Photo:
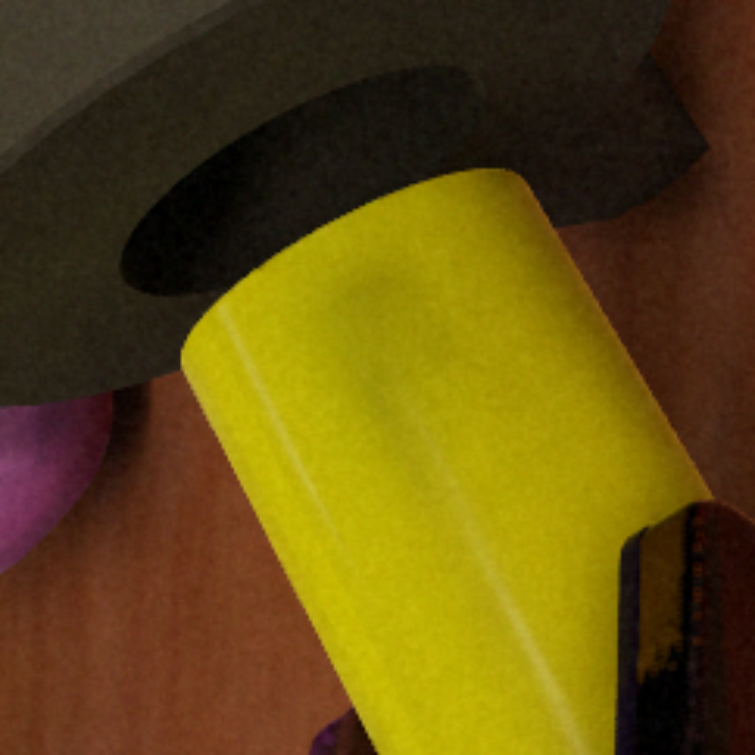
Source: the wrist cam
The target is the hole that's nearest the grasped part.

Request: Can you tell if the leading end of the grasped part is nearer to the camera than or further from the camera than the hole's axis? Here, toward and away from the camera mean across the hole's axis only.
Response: Further
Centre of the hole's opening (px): [308, 186]
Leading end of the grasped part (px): [355, 274]
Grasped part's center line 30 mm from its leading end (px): [548, 626]
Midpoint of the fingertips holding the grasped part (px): [602, 676]
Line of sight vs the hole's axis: 70.3°
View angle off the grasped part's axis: 73.8°
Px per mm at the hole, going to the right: 13.0
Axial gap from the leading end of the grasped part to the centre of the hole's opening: 7.5 mm
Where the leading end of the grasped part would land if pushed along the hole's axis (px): [310, 193]
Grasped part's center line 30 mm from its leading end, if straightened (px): [549, 625]
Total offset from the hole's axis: 1.7 mm
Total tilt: 0.3°
